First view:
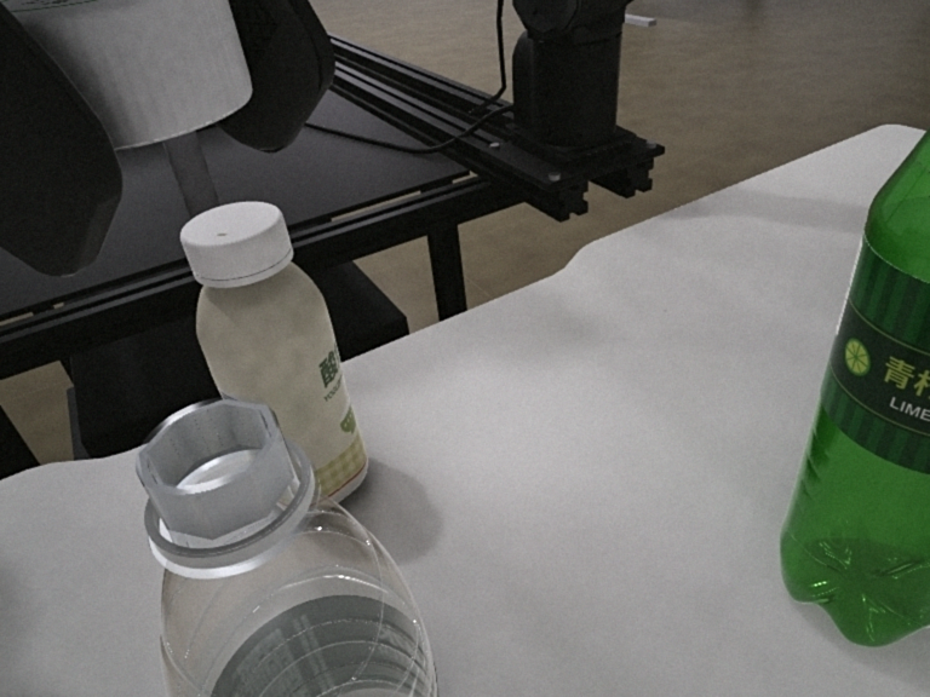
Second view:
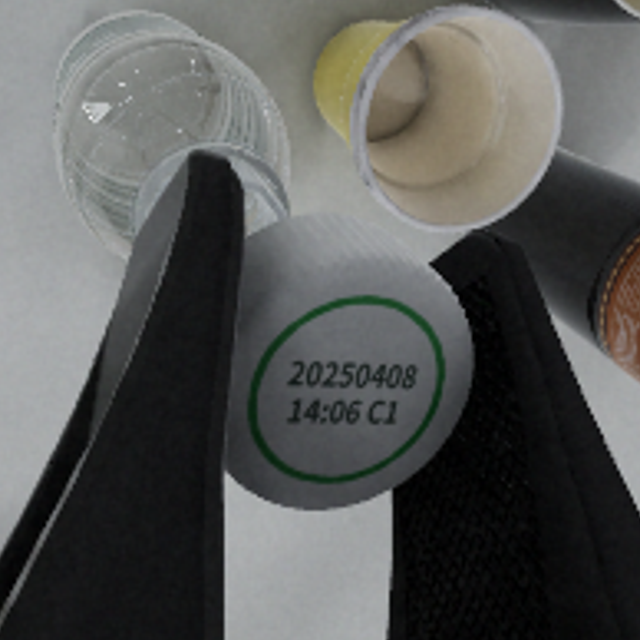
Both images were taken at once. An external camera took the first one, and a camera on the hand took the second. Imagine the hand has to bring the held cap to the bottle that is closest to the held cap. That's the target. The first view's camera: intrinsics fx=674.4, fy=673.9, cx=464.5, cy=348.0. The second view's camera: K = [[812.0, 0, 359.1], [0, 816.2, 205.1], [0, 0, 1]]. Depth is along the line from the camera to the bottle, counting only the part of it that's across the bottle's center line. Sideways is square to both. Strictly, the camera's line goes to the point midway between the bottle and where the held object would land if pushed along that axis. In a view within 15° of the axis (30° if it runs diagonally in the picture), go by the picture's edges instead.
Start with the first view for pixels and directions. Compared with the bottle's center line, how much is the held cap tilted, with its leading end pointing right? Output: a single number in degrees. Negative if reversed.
+0.3
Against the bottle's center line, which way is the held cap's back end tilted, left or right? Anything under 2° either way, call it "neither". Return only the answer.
neither
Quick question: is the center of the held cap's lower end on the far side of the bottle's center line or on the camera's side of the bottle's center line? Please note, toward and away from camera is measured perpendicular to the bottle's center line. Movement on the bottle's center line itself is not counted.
camera's side
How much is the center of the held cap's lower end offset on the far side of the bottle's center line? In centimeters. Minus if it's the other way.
-0.46
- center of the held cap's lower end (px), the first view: [132, 114]
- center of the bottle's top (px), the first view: [207, 441]
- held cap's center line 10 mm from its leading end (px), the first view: [100, 31]
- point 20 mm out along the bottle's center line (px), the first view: [168, 352]
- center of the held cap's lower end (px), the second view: [311, 333]
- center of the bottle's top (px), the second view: [227, 243]
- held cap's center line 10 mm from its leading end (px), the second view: [337, 373]
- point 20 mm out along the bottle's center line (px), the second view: [251, 283]
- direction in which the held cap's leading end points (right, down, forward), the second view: [-0.34, -0.30, 0.89]
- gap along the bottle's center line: 5.78 cm
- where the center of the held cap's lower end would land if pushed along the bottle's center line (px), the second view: [220, 197]
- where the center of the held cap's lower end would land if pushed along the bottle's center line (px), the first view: [257, 437]
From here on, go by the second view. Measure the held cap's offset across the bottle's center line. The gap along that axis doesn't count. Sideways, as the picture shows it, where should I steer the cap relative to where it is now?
Further right
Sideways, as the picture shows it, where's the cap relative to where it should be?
Too far left
